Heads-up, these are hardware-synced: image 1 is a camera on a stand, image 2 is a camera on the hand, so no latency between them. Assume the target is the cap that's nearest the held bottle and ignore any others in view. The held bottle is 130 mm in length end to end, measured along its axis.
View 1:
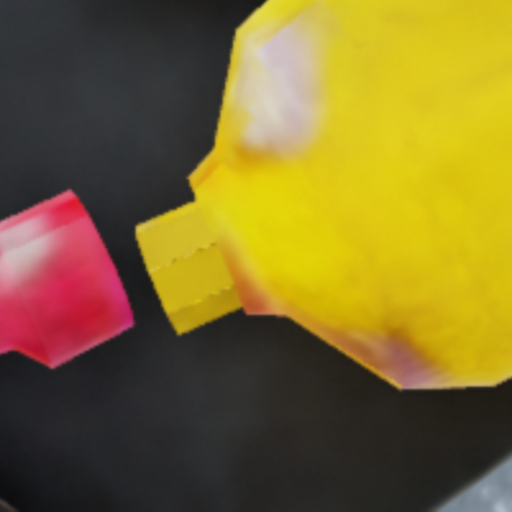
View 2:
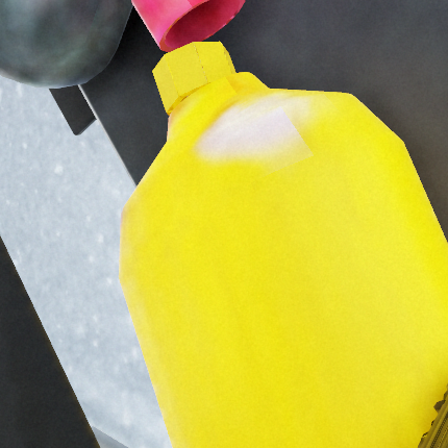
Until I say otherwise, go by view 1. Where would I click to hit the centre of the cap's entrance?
(99, 259)
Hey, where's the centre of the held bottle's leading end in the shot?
(156, 279)
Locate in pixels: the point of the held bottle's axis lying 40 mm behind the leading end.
(430, 159)
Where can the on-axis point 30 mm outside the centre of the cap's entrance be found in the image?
(293, 168)
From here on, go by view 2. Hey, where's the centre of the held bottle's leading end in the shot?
(190, 62)
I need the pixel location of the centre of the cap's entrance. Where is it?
(202, 21)
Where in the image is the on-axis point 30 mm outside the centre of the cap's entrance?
(282, 152)
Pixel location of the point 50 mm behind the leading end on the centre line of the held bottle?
(278, 306)
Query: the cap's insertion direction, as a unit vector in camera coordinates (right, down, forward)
[-0.52, -0.84, 0.16]
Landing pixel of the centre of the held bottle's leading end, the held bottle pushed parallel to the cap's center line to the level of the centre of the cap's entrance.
(177, 39)
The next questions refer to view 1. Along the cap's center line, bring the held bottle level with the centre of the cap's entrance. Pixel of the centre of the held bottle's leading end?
(119, 298)
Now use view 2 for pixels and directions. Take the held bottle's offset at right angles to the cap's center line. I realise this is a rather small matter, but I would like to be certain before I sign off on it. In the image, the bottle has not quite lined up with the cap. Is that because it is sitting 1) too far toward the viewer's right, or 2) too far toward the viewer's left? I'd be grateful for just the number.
2
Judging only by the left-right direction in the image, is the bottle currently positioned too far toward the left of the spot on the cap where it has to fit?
Yes
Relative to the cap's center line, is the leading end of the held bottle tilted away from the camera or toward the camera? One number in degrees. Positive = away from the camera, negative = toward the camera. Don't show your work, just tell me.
+10
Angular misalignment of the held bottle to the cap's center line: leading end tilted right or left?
right
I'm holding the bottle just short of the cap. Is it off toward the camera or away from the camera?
It's off away from the camera.
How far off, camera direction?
2 mm too far from the camera.
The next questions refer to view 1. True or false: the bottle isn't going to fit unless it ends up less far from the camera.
False
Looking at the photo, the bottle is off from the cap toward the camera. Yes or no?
Yes
